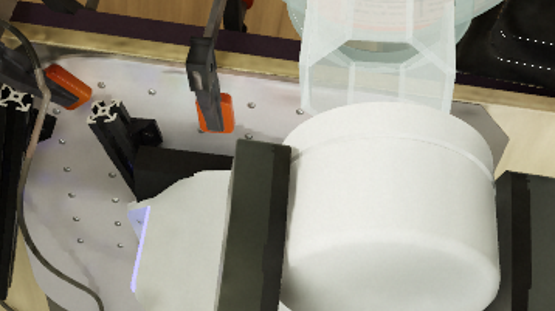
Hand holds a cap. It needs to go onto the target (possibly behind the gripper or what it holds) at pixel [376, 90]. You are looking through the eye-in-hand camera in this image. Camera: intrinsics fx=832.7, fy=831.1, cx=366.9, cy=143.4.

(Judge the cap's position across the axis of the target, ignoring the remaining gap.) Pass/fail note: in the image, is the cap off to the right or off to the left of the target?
Off to the right
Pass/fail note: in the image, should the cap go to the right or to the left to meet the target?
To the left
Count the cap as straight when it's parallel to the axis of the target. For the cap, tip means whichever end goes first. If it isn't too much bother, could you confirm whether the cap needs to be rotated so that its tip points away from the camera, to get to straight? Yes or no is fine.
Yes
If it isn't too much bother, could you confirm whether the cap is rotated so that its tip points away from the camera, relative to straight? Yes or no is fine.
No
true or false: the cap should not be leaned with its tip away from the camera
false
